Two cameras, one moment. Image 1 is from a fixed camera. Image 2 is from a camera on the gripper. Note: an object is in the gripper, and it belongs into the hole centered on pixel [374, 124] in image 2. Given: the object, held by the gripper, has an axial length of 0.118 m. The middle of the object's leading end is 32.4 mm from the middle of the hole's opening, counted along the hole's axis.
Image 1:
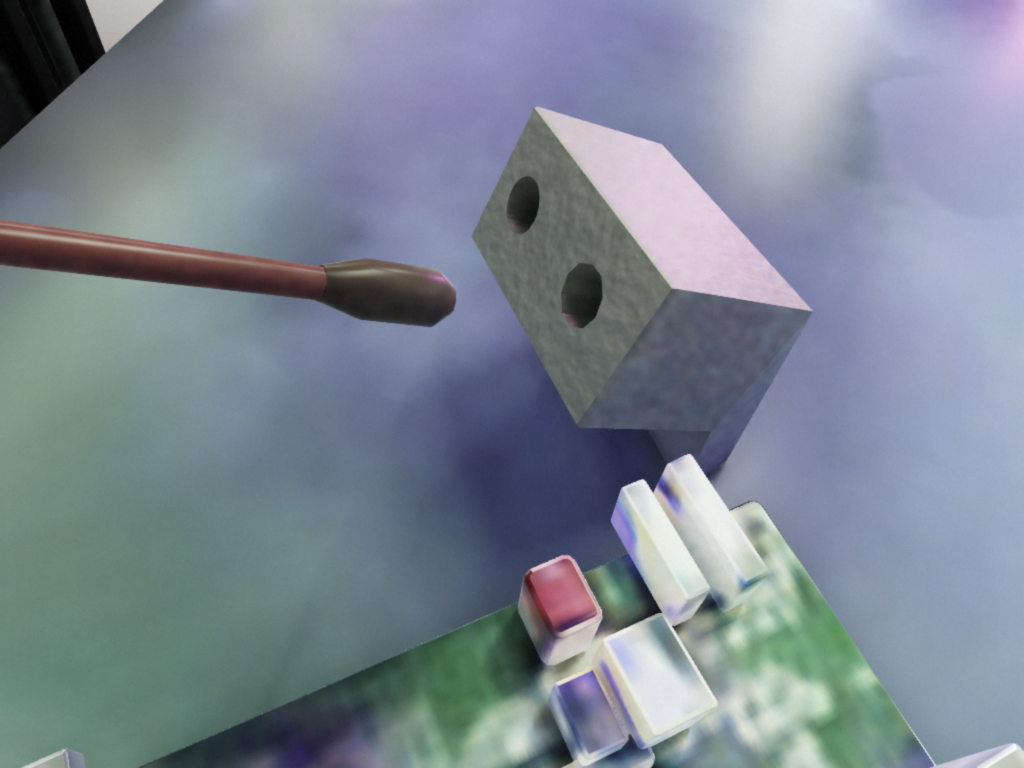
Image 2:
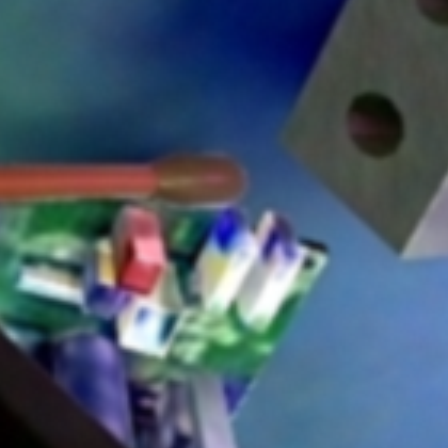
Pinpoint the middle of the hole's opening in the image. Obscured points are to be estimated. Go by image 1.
(581, 295)
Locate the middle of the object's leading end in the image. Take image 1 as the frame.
(448, 300)
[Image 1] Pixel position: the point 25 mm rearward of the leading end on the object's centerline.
(283, 278)
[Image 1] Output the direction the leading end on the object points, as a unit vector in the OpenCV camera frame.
[0.83, 0.05, 0.55]
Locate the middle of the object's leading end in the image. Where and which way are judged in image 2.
(236, 179)
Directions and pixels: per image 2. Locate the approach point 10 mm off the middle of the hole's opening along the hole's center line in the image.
(337, 124)
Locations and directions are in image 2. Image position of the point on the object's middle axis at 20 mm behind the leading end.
(148, 181)
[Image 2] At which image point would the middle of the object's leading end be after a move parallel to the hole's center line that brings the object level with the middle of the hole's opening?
(361, 176)
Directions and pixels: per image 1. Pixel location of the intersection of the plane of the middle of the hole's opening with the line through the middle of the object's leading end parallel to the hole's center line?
(611, 320)
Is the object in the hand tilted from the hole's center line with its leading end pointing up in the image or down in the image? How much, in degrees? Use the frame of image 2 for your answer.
0°
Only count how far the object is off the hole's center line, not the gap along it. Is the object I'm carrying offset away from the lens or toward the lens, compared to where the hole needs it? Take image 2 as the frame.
It's offset away from the lens.
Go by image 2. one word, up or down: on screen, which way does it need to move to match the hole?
up
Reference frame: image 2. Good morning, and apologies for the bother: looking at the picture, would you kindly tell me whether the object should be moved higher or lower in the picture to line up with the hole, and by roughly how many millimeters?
Higher, by 9.2 mm
